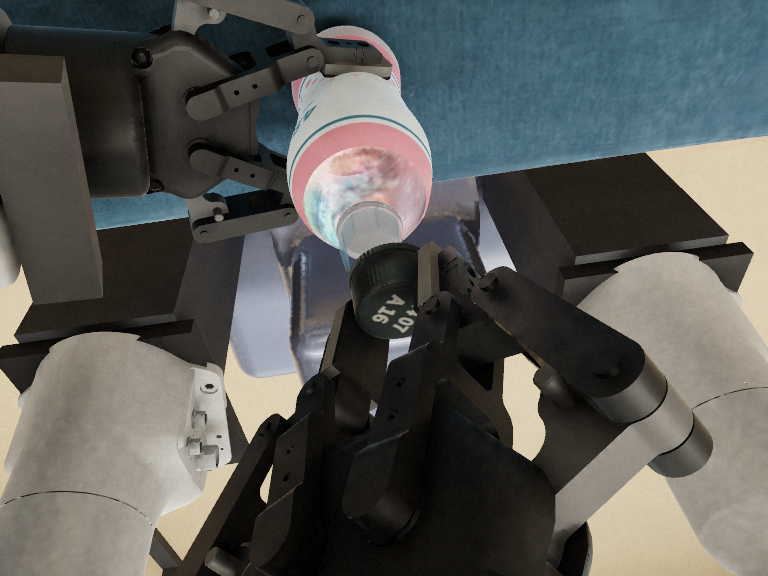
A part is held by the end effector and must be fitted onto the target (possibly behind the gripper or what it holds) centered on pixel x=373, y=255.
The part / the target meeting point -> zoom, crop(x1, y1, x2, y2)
crop(330, 180, 510, 360)
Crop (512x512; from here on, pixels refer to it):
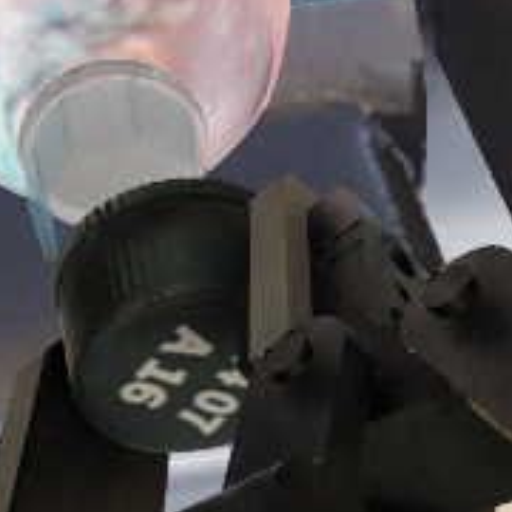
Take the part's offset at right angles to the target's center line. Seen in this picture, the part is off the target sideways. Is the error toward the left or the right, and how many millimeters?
Toward the right, 5.2 mm
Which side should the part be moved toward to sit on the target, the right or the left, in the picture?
left
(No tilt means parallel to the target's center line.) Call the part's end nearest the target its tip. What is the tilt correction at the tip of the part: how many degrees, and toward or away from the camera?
6° away from the camera
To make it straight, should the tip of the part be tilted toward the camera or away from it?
The tip should be tilted 6° away from the camera.
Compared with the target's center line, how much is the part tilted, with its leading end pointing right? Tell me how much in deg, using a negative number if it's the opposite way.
-2
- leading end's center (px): [174, 268]
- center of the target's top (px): [124, 213]
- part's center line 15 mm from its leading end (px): [193, 356]
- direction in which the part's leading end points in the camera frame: [-0.15, -0.72, 0.68]
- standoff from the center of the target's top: 13.8 mm
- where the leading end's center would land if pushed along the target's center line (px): [162, 204]
